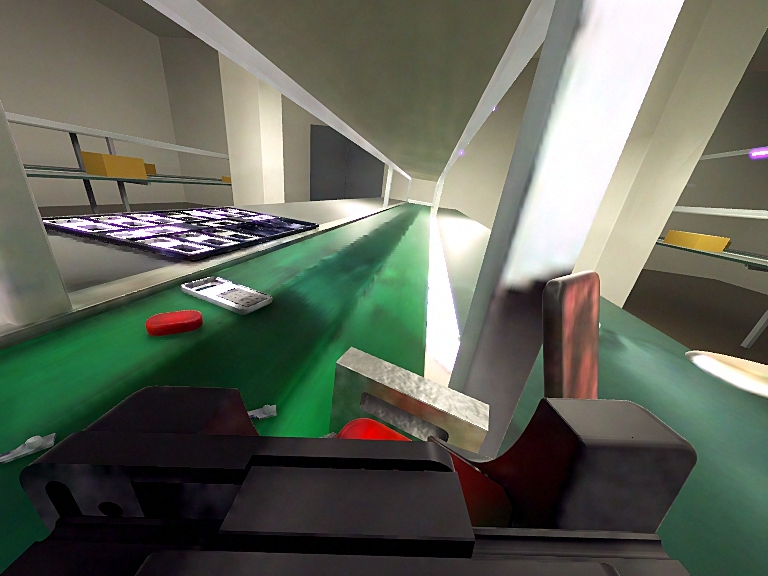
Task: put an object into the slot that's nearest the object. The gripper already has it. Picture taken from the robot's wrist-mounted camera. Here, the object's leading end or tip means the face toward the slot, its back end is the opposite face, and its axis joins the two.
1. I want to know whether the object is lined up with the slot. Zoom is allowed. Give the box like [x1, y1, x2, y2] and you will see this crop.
[340, 370, 490, 520]
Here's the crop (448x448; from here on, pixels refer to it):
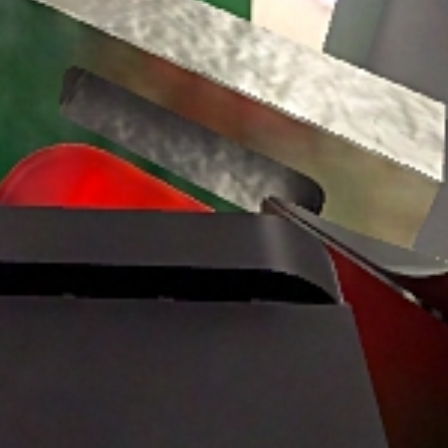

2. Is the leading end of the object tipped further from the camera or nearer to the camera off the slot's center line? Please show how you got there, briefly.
Leading end at [162, 194]
10 mm back along its center line: [140, 243]
If it were straight, that would be at [143, 237]
The difference has a component of 7.3 px further from the camera
At about 3.53 px/mm, that's 7.3 / 3.53 = 2.1 mm
Its back end leans asin(2.1 / 10) = 12° that way, so its leading end points nearer to the camera
So: Nearer

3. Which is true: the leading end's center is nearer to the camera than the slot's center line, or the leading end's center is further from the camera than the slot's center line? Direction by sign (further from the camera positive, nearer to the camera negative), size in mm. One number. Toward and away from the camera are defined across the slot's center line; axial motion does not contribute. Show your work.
Leading end at [162, 194], slot at [183, 147]
Gap along the axis ≈ 12.5 mm
Pushed straight in, it lands at [184, 146]
Its miss has a component of 1.3 px nearer to the camera
Scale that way ≈ 3.37 px/mm
Offset = 1.3 / 3.37 = 0.4 mm
So: -0.4

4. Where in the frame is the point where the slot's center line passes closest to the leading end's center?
[161, 195]
